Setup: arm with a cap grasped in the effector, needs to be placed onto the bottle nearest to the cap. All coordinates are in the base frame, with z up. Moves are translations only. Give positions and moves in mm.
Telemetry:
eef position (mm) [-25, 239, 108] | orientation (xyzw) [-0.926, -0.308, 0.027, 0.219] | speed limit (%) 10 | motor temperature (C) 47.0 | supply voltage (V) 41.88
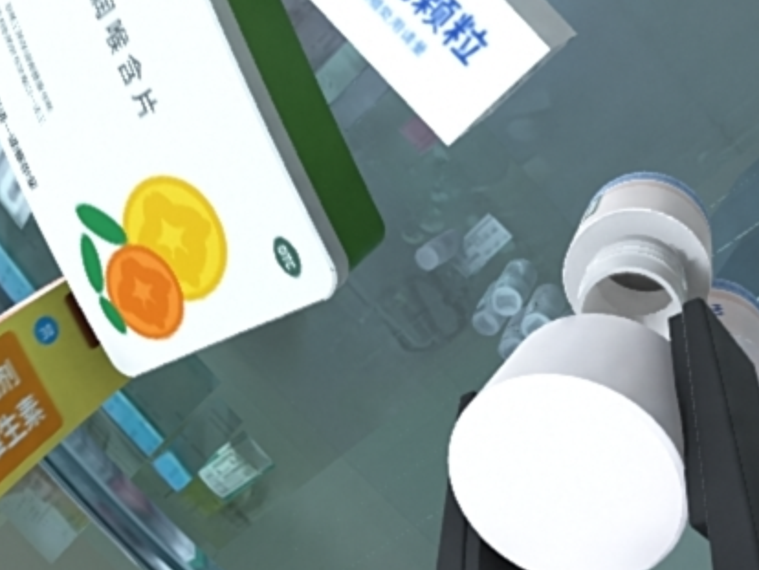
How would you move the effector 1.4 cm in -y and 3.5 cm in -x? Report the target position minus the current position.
[-35, -14, 0]

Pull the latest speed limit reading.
10%

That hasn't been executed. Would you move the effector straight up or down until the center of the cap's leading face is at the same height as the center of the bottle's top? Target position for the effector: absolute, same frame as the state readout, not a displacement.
[-25, 239, 58]
